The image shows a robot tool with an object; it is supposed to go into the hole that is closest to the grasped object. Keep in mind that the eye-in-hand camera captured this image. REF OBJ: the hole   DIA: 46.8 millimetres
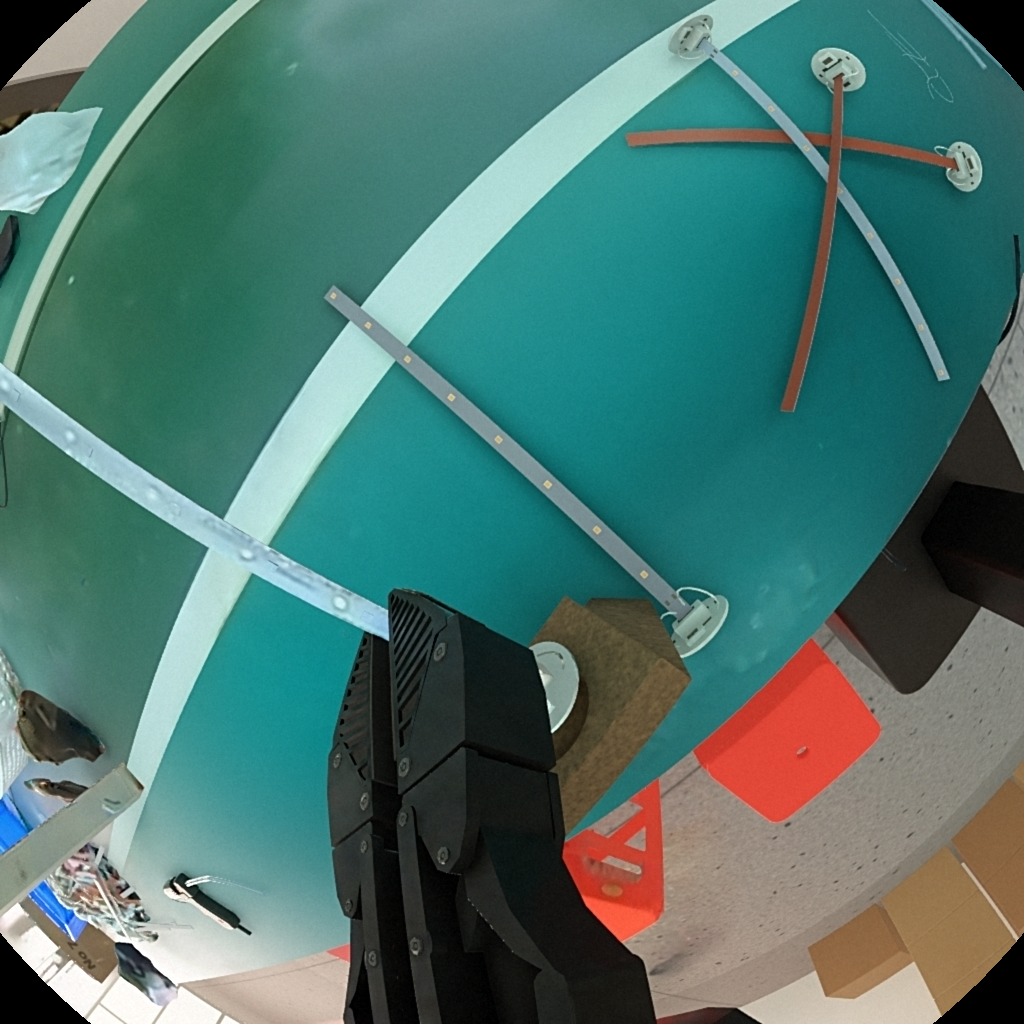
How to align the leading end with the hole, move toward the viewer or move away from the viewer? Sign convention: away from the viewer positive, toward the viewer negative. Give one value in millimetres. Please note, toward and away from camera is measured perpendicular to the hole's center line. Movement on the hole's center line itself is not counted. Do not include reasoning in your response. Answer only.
-0.3
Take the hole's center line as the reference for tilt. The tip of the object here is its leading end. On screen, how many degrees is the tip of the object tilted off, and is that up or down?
4°, up
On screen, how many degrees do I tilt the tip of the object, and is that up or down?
4°, down
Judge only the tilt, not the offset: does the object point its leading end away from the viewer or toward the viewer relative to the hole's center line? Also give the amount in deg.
4° away
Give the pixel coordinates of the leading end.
(538, 691)
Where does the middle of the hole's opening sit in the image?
(543, 715)
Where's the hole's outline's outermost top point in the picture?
(569, 665)
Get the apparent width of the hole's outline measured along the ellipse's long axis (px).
112
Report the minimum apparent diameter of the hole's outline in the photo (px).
74
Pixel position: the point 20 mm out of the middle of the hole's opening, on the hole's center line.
(508, 698)
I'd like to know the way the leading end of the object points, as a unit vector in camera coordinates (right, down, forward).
[0.71, 0.51, 0.48]
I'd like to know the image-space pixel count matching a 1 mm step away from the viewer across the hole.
1.6
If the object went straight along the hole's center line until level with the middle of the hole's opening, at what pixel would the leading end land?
(552, 698)
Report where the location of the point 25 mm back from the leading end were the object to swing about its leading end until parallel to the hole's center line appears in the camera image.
(492, 666)
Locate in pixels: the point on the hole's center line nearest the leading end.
(529, 708)
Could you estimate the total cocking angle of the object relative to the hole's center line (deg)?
6
